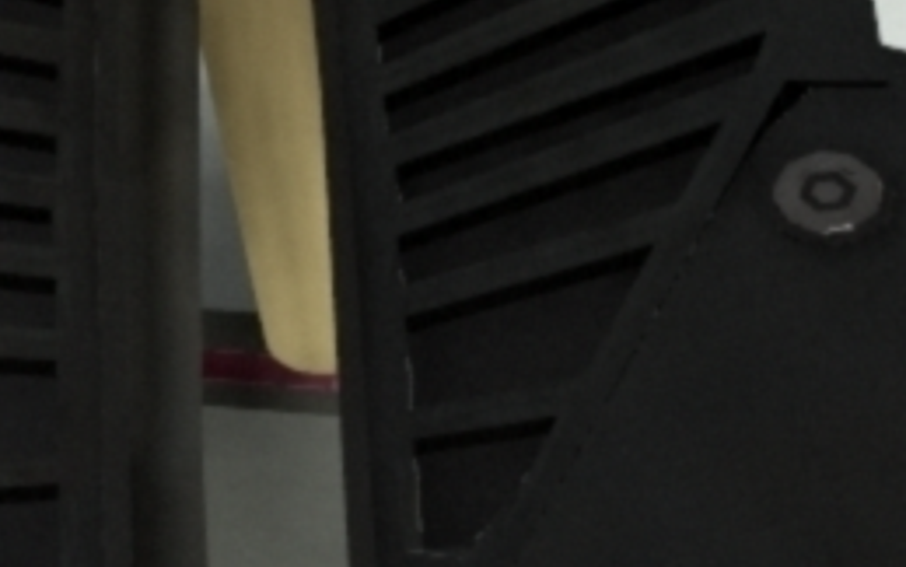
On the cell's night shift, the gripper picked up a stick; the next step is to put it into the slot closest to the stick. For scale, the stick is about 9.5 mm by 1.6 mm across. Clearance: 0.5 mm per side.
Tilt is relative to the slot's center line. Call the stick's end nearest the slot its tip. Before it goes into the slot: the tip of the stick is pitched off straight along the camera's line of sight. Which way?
Away from the lens

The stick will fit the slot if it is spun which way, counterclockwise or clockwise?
clockwise

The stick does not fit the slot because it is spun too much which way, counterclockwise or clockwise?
counterclockwise

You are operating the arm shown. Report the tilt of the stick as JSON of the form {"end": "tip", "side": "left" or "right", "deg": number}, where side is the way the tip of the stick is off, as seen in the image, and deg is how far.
{"end": "tip", "side": "right", "deg": 2}

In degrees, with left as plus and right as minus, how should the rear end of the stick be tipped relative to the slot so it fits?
-2°

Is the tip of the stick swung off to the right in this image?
Yes.

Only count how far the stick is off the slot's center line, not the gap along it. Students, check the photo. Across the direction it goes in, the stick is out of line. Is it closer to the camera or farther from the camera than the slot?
Closer

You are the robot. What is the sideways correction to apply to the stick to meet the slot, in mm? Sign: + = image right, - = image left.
-5 mm
